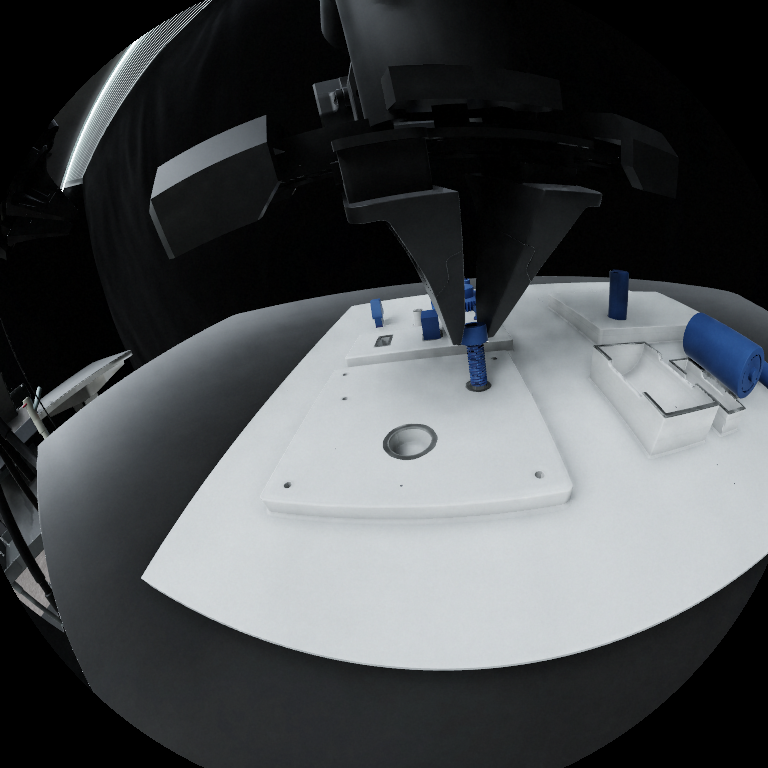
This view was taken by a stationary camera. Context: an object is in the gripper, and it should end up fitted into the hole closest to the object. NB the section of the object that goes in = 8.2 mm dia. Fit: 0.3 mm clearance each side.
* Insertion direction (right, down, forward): [0.19, 0.86, 0.47]
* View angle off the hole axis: 60°
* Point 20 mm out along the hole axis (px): (476, 347)
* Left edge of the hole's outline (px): (469, 385)
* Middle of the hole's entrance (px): (478, 385)

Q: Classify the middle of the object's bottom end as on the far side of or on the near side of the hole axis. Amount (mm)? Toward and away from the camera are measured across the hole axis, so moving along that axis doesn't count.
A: 4.6 mm to the near side
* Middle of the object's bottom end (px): (479, 383)
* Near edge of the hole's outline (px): (478, 389)

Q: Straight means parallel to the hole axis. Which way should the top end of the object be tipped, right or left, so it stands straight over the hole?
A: It should be tipped right.

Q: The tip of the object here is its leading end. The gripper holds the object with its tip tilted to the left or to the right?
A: The tip is tilted to the right.

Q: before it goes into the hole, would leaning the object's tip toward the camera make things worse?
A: yes

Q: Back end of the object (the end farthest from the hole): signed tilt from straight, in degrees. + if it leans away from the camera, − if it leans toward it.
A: 7°
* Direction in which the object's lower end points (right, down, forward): [0.22, 0.91, 0.34]
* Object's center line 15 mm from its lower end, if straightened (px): (477, 354)
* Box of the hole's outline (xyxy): [469, 380, 486, 389]
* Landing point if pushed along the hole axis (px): (479, 390)

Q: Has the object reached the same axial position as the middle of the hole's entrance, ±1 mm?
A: No
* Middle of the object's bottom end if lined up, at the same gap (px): (477, 378)
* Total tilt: 8°
